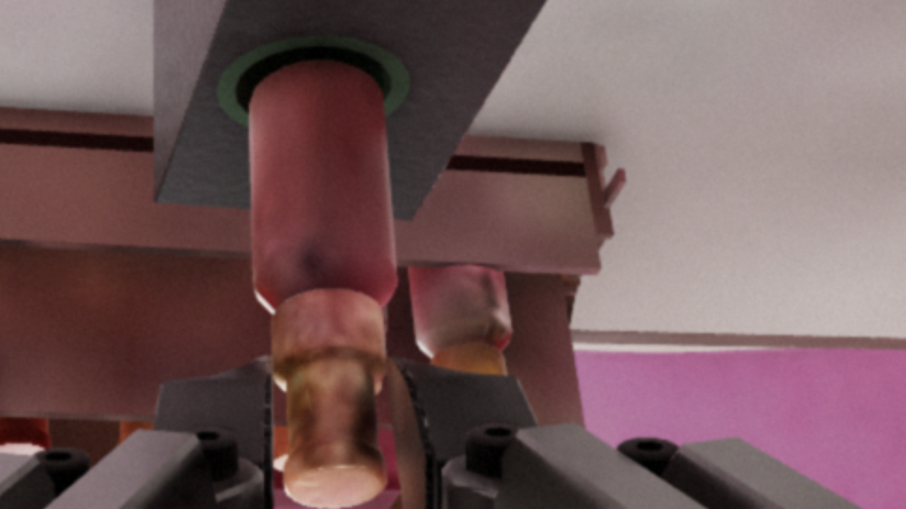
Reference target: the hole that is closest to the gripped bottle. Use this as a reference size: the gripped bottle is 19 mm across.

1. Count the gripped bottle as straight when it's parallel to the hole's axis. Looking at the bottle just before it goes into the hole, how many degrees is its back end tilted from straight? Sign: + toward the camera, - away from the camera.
+3°
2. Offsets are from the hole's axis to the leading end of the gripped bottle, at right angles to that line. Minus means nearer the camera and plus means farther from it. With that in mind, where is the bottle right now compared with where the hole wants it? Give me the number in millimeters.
-1.7 mm
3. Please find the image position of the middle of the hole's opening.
(313, 89)
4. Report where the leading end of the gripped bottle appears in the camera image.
(316, 93)
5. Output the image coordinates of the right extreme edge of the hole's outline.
(392, 84)
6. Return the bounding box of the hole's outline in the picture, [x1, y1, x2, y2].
[235, 46, 390, 129]
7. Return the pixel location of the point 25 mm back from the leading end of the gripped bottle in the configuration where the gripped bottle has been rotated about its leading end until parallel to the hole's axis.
(326, 254)
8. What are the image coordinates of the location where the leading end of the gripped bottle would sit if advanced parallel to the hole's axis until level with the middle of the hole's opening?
(315, 82)
